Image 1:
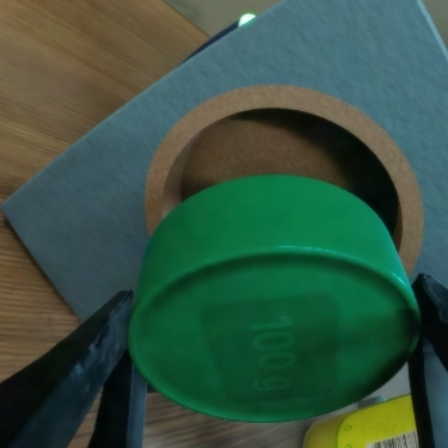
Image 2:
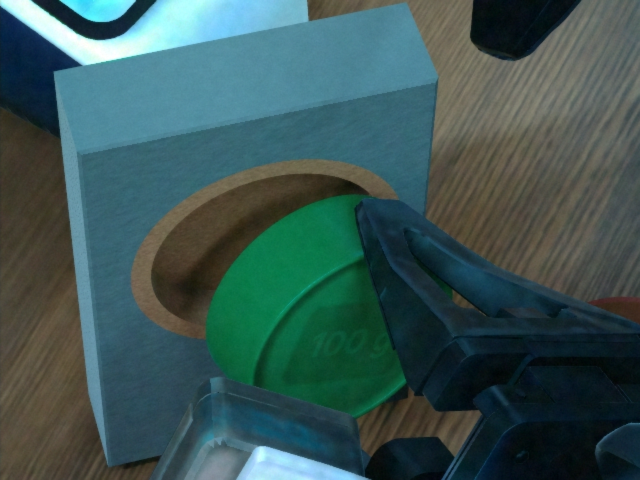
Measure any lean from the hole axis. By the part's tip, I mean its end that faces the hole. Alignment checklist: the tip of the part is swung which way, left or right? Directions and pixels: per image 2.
left
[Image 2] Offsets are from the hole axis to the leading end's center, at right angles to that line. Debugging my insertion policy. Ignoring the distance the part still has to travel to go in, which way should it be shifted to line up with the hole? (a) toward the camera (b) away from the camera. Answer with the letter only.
a
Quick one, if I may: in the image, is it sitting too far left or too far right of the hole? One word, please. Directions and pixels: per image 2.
right
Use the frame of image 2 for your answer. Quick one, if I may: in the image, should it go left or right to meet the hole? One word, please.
left
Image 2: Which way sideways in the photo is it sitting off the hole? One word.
right
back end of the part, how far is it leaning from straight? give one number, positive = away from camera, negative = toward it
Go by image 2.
-4°
